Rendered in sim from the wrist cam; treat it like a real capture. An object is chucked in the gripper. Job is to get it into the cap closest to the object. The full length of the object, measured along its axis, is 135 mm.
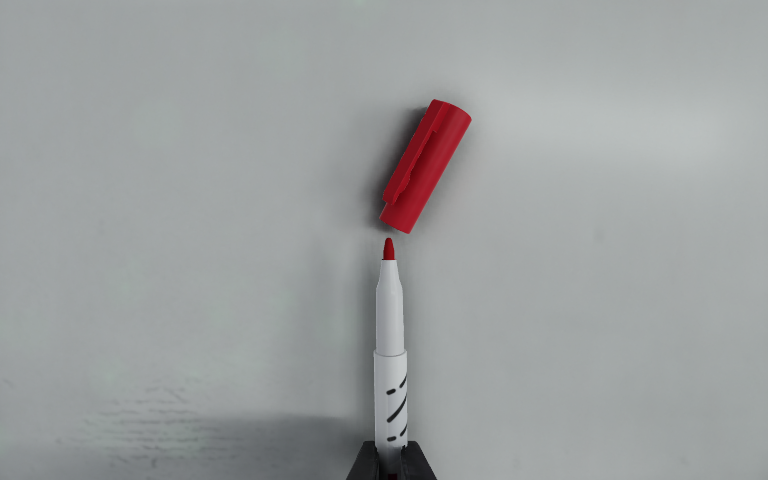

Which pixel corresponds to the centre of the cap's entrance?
[394, 226]

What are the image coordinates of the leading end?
[388, 237]

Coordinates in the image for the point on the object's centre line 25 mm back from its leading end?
[389, 318]

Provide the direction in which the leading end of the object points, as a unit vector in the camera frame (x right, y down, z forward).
[-0.01, -0.99, -0.10]

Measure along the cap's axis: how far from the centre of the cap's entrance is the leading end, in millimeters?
3.2 mm

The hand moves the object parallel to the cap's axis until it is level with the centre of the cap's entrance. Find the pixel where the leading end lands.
[393, 227]

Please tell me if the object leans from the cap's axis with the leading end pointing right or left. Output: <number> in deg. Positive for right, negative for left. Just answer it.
-28

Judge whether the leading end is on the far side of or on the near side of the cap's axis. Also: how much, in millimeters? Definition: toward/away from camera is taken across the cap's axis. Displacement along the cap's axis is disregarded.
Can't tell exactly from this view: somewhere between 21.0 mm to the near side and 4.0 mm to the near side. A closer look or another angle would help.
